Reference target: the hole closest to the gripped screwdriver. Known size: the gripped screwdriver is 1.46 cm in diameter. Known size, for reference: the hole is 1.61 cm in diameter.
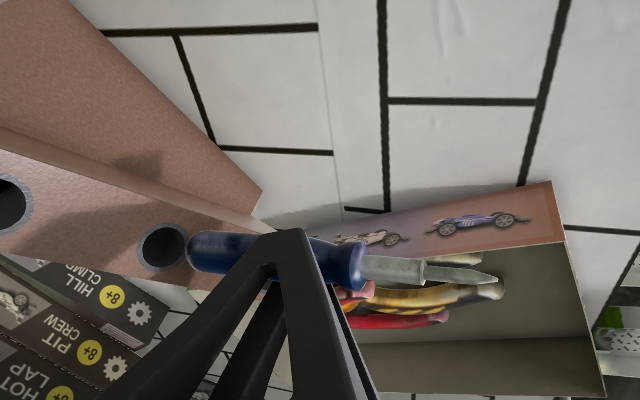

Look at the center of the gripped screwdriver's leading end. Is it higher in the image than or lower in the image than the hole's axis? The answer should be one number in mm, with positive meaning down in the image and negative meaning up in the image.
-3.3
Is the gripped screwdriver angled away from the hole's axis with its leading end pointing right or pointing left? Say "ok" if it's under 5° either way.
Left
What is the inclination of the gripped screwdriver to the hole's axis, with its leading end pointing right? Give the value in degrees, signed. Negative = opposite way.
-23
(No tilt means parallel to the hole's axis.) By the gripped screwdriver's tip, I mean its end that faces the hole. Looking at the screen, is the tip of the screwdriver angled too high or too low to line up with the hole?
Too low
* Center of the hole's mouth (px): (164, 247)
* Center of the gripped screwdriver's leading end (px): (194, 250)
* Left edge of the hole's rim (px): (142, 253)
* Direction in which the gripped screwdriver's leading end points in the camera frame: [-0.87, -0.01, 0.50]
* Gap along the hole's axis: 15.6 mm
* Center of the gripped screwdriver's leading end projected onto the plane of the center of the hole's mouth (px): (177, 235)
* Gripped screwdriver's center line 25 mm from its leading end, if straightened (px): (227, 278)
